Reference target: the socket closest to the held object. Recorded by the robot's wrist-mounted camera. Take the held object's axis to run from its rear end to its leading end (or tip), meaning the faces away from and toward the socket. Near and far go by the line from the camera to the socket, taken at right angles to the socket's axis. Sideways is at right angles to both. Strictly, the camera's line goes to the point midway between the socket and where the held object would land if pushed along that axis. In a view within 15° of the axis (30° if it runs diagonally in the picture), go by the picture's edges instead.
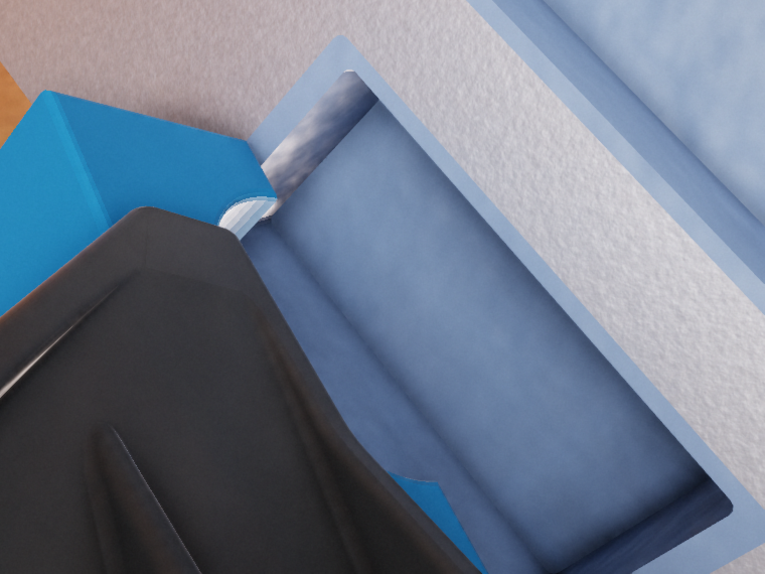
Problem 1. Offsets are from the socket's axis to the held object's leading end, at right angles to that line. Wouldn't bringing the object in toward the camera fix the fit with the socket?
Yes
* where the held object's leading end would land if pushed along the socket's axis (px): (316, 377)
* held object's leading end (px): (271, 403)
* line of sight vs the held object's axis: 43°
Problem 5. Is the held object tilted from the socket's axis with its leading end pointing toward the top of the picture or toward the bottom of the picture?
down
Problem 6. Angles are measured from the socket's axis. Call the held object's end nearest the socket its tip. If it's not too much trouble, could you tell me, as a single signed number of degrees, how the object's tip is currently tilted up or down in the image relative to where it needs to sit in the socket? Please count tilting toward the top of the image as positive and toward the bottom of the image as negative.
-19°
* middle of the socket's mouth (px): (425, 355)
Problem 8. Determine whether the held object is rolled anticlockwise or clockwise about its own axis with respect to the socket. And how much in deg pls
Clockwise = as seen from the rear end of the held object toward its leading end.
1° anticlockwise
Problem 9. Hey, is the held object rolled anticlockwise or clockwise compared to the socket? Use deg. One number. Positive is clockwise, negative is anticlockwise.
-1
